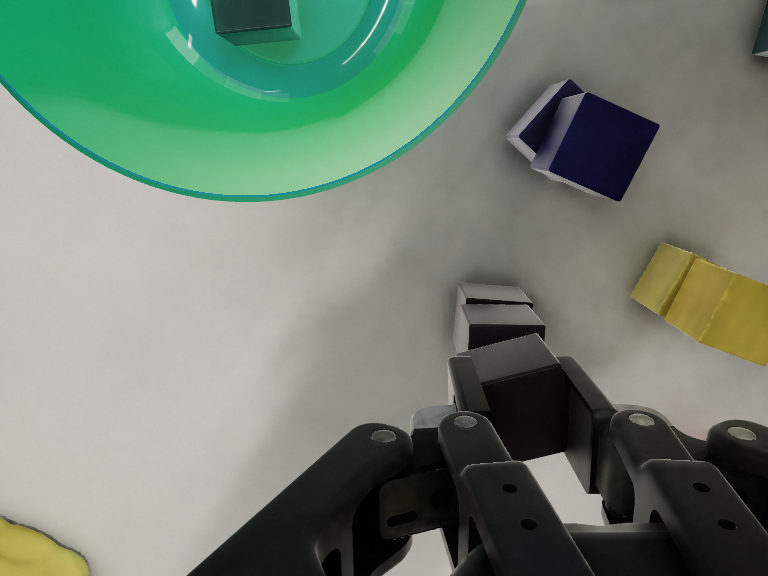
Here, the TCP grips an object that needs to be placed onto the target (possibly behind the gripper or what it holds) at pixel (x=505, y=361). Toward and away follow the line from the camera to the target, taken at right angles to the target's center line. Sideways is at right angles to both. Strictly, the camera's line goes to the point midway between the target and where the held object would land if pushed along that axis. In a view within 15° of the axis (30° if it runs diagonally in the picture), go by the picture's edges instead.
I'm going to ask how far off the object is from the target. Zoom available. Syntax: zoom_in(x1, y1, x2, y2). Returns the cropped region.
zoom_in(440, 250, 630, 440)
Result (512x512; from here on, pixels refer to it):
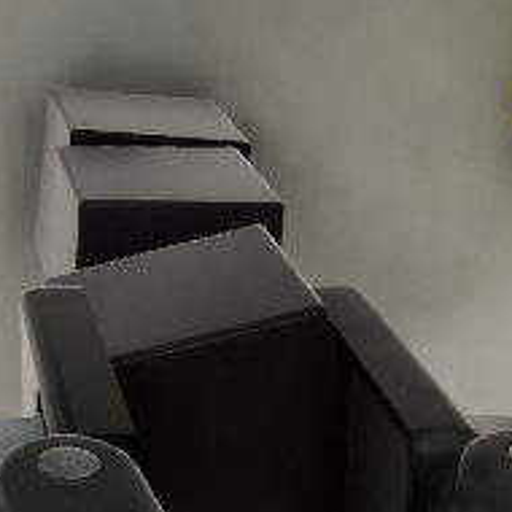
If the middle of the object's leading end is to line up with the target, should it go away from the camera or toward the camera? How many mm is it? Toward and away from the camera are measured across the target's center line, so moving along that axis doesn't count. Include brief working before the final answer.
Leading end at x=175, y=350, target at x=177, y=299
Gap along the axis ≈ 16.9 mm
Pushed straight on, it lands at x=149, y=295
Its miss has a component of 15.5 px toward the camera
Scale that way ≈ 7.42 px/mm
Offset = 15.5 / 7.42 = 2.1 mm
So: away, 2.1 mm
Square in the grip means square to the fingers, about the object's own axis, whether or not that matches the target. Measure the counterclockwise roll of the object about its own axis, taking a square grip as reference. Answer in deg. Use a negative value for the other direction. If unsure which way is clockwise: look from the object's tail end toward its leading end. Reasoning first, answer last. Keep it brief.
Across its leading end, its midline runs from x=67, y=377 to x=285, y=323
Square in the fingers, that would run from x=64, y=351 to x=287, y=349
So it's rolled about 15° counterclockwise
So: 15
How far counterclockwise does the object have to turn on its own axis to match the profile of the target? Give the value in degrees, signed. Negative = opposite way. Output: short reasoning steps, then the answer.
Across its leading end, its midline runs from x=67, y=377 to x=285, y=323
Matched to the target, that would run from x=64, y=349 to x=287, y=352
So it's rolled about 16° counterclockwise
So: -16
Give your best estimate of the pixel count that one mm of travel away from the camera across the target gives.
7.4
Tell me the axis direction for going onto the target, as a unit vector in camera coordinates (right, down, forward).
[0.01, -0.25, 0.97]
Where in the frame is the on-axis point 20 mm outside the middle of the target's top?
x=212, y=366
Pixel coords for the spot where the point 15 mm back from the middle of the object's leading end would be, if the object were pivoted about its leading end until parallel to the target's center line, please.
x=203, y=408
